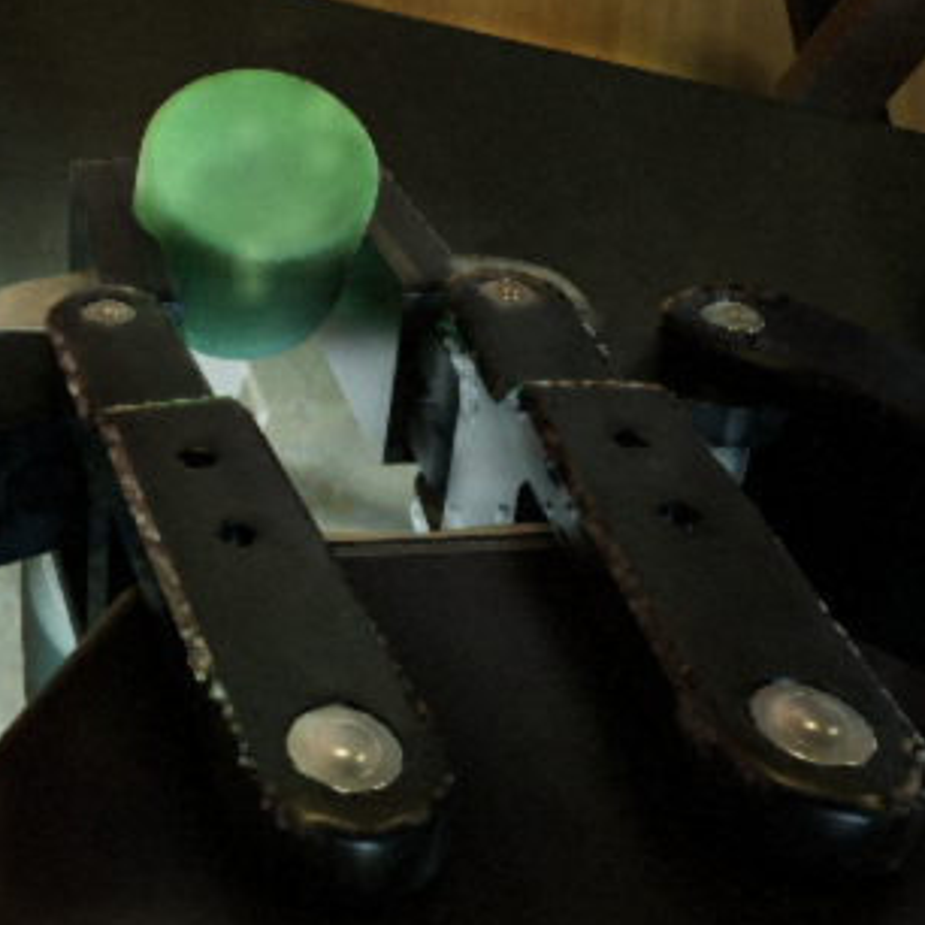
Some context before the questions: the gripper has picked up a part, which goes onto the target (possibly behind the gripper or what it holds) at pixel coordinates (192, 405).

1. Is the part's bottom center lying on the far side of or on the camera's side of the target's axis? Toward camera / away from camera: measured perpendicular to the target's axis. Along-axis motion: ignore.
far side

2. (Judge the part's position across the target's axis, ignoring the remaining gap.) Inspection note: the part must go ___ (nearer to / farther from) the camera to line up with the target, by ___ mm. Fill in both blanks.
Nearer to, 4.4 mm

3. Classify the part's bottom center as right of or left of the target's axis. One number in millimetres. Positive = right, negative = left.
+0.5

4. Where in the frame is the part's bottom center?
(231, 268)

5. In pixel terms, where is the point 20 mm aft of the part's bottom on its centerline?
(257, 172)

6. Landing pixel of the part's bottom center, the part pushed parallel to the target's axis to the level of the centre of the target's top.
(203, 378)
